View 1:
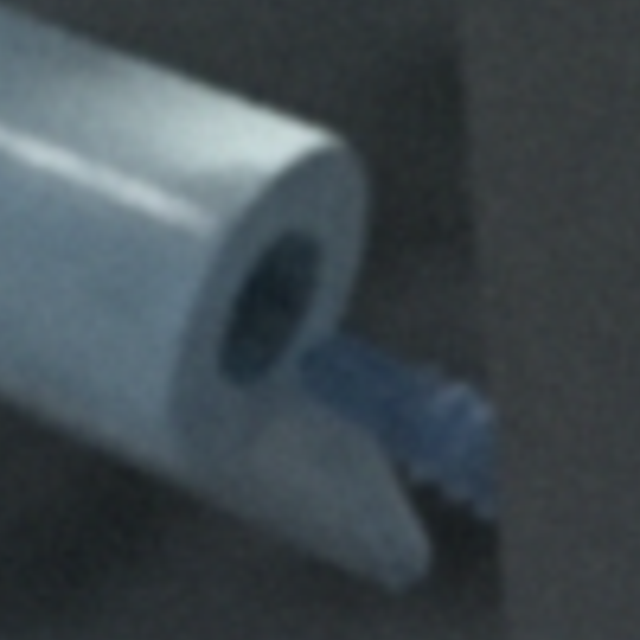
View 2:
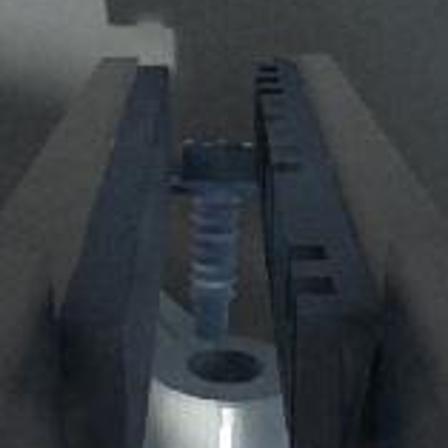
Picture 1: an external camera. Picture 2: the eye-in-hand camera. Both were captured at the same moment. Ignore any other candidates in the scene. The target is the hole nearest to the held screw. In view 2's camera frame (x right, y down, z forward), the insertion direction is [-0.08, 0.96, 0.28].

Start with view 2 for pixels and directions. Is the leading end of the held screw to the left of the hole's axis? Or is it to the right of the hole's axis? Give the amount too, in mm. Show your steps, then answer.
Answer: Leading end at [209, 348], hole at [224, 366]
Gap along the axis ≈ 0.0 mm
Pushed straight in, it lands at [209, 348]
Its miss has a component of 17.1 px left
Scale that way ≈ 10.06 px/mm
Offset = 17.1 / 10.06 = 1.7 mm
Answer: Left, 1.7 mm

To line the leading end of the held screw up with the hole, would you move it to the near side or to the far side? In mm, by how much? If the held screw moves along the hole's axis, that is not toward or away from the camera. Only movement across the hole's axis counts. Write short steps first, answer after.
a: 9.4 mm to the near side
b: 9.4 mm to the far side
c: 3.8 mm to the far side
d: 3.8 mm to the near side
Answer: View 2: leading end at [209, 348], hole at [224, 366]
View 1: leading end at [291, 349], hole at [270, 307]
Let g be the gap along the axis, d the offset away from view 2's camera, and s the offset to the right in view 2
s ≈ -1.7 mm
In view 2 it looks 1.6 mm out along the axis: 0.9 g + 0.43 d = 1.6
In view 1 it looks 1.3 mm across the axis (down is positive): 0.67 d + 0.74 s = 1.3
Solving: g = 0.0 mm, d = 3.8 mm
Answer: d

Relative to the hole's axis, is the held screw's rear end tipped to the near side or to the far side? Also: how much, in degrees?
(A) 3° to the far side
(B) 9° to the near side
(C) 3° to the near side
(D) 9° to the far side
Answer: D

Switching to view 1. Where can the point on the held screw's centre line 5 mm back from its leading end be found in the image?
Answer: [394, 405]

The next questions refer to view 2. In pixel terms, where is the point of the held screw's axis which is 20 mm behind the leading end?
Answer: [219, 151]

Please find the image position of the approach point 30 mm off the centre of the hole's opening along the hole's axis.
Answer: [247, 58]

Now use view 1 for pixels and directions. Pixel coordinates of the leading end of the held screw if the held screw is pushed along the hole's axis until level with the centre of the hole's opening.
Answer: [291, 348]

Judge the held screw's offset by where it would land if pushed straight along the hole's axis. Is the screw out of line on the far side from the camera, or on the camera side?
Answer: On the far side from the camera, 3.9 mm.
